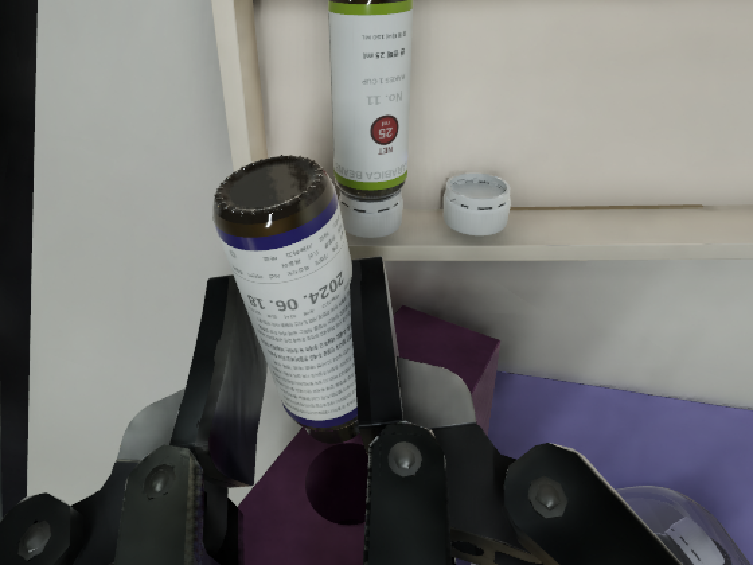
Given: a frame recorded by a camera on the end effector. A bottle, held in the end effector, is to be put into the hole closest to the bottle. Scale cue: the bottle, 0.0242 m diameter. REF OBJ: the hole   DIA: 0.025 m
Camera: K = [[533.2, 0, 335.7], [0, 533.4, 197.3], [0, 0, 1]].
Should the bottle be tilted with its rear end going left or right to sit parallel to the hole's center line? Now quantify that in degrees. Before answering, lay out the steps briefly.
Leading end at [336, 410]
50 mm back along its center line: [292, 262]
If it were straight, that would be at [327, 248]
The difference has a component of 34.9 px left
At about 4.73 px/mm, that's 34.9 / 4.73 = 7.4 mm
Its rear end leans asin(7.4 / 50) = 9° that way, so its leading end points right
Answer: 9 degrees right
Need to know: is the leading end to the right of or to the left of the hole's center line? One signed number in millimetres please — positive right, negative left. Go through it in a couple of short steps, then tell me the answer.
Leading end at [336, 410], hole at [348, 481]
Gap along the axis ≈ 30.3 mm
Pushed straight in, it lands at [340, 484]
Its miss has a component of 8.0 px left
Scale that way ≈ 3.5 px/mm
Offset = 8.0 / 3.5 = 2.3 mm
Answer: -2.3
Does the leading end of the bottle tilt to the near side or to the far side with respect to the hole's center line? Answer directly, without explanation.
far side
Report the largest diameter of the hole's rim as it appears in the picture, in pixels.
87
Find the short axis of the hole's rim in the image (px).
82
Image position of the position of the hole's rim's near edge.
[351, 525]
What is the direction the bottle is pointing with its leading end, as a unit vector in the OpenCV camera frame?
[0.19, 0.83, 0.53]
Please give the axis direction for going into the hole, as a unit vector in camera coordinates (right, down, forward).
[0.04, 0.88, 0.47]
